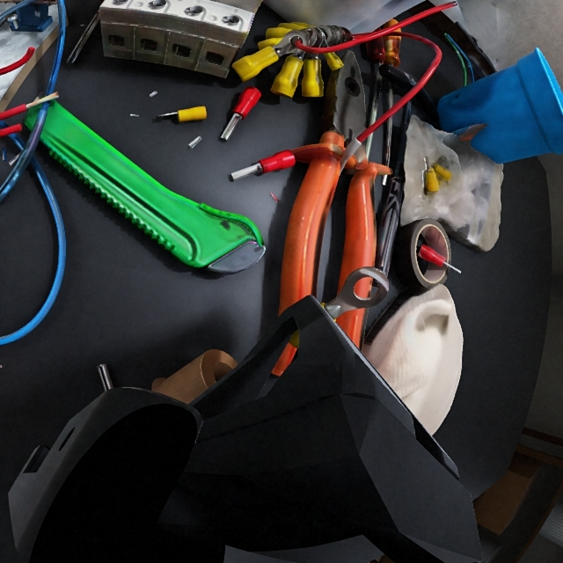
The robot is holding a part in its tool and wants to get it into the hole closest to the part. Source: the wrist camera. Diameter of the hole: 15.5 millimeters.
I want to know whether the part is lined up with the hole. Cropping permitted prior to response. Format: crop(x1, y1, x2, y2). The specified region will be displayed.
crop(160, 220, 370, 430)
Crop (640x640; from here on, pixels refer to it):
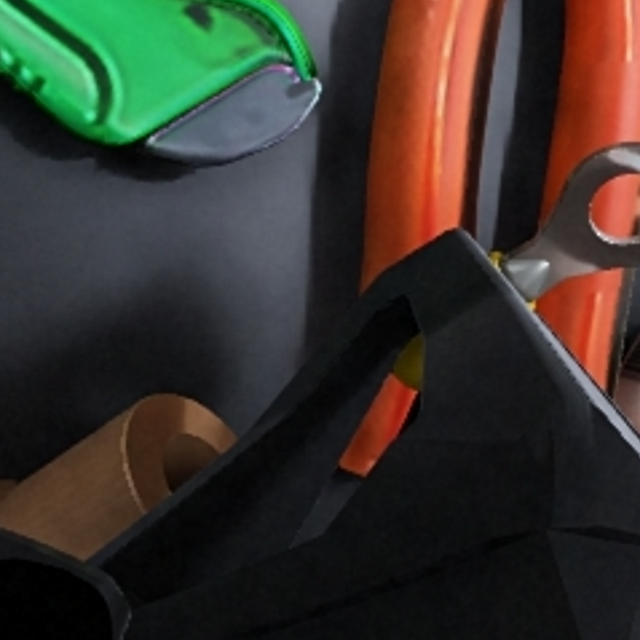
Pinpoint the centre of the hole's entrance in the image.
(203, 482)
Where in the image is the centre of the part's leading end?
(401, 352)
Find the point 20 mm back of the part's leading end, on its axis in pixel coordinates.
(521, 276)
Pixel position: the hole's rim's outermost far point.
(230, 466)
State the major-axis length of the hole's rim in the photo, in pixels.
111
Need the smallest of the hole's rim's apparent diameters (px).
64
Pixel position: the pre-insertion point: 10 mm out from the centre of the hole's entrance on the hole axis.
(255, 451)
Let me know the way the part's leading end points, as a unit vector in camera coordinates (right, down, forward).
[-0.75, 0.55, 0.37]
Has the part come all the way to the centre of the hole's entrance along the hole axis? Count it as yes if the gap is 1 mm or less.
No
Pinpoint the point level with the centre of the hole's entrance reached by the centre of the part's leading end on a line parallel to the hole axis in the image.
(233, 457)
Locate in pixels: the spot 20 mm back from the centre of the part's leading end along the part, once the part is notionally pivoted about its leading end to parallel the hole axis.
(523, 272)
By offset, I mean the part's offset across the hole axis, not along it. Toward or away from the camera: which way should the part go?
Toward the camera
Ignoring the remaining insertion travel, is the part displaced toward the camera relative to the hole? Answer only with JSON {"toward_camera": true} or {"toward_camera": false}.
{"toward_camera": false}
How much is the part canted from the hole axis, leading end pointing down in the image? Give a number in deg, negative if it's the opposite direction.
-1
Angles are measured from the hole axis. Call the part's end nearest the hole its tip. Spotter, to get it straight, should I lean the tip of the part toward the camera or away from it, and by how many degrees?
Toward the camera, 5°
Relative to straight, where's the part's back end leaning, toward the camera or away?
It's leaning toward the camera.
